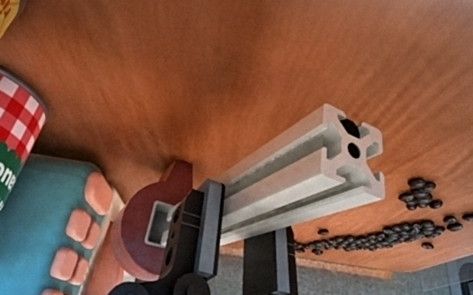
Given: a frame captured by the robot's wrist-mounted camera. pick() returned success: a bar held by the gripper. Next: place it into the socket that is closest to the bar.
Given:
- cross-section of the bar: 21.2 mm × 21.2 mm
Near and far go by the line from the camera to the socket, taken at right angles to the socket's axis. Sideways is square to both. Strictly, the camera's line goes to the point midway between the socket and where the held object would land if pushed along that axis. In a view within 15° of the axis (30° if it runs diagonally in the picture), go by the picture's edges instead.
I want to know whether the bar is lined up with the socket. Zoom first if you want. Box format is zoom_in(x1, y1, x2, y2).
zoom_in(130, 140, 280, 290)
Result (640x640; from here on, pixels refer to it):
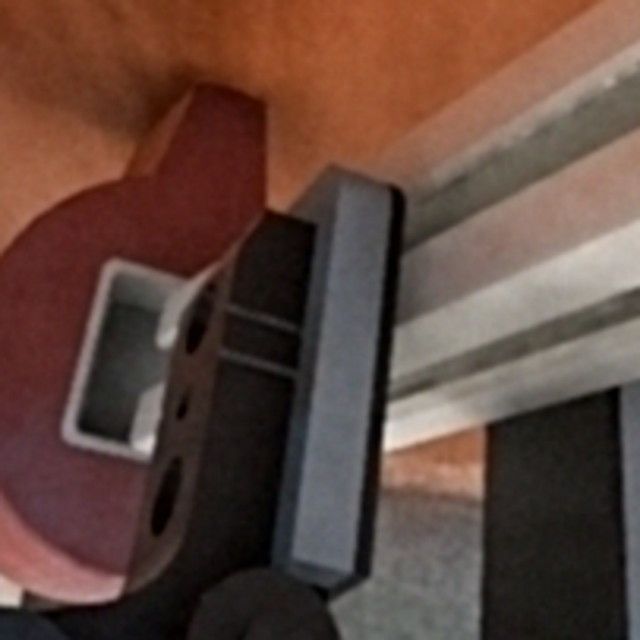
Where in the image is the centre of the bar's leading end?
(222, 387)
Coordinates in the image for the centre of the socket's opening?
(172, 369)
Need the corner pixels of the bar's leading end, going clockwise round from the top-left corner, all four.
(168, 291), (309, 333), (277, 486), (128, 447)
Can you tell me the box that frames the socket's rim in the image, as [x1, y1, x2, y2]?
[72, 269, 263, 470]
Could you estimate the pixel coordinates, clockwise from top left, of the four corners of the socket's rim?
(113, 269), (263, 311), (232, 470), (72, 432)
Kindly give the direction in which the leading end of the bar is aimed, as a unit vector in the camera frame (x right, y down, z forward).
[-0.47, 0.36, 0.81]
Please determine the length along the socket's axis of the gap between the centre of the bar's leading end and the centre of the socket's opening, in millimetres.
5
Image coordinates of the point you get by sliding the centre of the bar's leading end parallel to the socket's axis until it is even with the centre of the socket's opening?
(211, 393)
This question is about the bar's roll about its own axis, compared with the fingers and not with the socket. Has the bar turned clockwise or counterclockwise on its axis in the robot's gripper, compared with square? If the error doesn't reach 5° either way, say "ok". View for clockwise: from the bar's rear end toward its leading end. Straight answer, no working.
ok
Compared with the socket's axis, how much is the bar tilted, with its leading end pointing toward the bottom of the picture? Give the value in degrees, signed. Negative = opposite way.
-1
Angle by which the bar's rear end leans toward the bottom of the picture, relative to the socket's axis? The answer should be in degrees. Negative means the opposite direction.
1
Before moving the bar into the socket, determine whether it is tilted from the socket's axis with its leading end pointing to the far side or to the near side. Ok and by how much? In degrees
1° to the far side
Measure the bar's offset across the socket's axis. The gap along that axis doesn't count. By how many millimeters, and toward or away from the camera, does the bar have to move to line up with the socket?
3 mm toward the camera.
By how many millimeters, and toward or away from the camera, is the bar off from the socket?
3 mm away from the camera.
